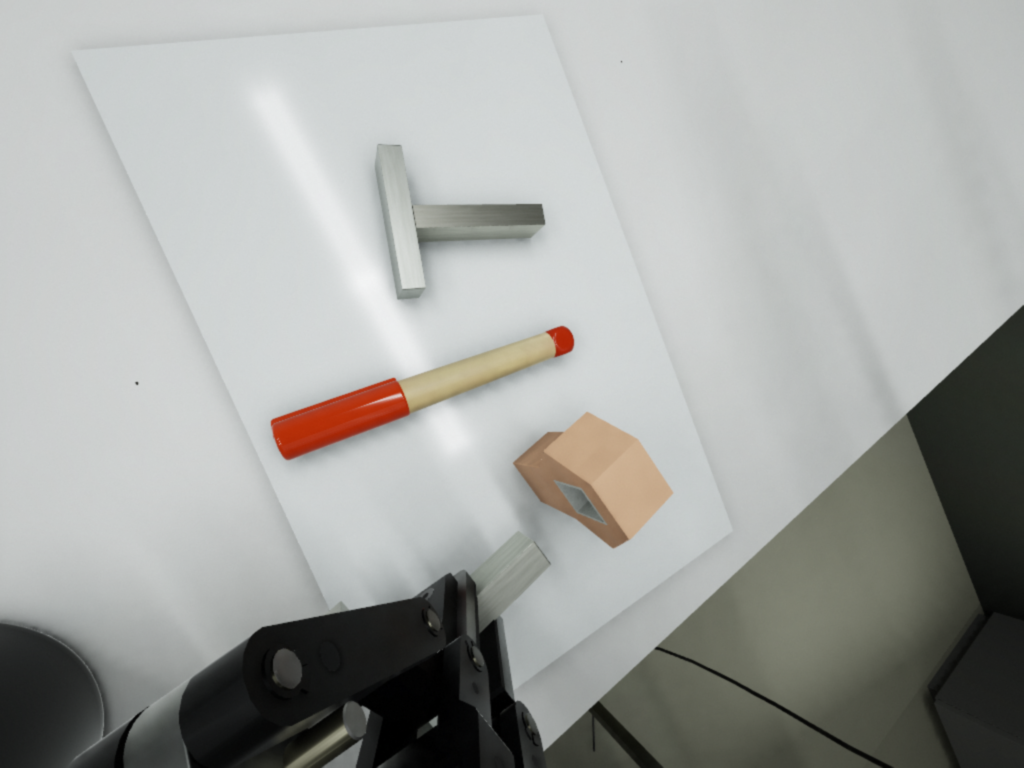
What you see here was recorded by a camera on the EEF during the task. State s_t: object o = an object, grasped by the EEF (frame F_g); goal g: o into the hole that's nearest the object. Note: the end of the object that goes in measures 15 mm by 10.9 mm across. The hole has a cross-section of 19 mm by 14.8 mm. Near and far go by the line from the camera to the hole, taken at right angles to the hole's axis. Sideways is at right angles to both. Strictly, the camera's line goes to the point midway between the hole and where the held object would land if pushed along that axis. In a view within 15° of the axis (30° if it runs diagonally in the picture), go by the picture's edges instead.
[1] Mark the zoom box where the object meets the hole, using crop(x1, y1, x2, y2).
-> crop(460, 450, 650, 640)
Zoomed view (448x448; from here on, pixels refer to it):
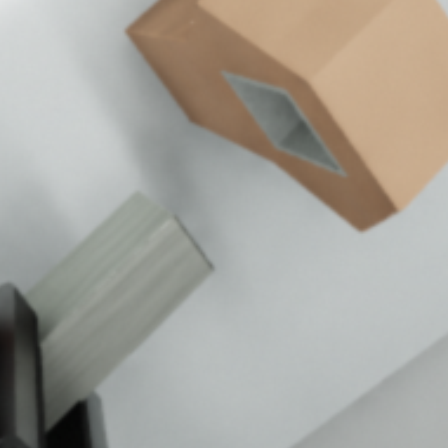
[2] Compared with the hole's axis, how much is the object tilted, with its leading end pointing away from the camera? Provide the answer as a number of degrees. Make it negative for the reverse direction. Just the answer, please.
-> 0
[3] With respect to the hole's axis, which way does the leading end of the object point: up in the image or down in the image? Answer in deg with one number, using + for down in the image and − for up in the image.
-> 1
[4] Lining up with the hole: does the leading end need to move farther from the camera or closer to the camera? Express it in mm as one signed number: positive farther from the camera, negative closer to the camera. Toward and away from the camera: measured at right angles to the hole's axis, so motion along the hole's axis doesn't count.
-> -5
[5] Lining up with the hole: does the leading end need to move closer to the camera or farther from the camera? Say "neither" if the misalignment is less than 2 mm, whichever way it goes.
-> closer
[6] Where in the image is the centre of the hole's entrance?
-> [280, 121]
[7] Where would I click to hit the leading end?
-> [175, 227]
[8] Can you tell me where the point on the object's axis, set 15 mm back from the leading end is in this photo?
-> [102, 297]
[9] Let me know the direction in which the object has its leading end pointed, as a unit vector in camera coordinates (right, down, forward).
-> [0.75, -0.58, 0.32]
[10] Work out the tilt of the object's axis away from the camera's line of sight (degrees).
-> 82
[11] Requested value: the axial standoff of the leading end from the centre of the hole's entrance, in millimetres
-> 23
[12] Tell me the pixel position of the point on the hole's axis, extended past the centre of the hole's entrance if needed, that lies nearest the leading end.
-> [176, 222]
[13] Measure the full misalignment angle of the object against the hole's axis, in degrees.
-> 1
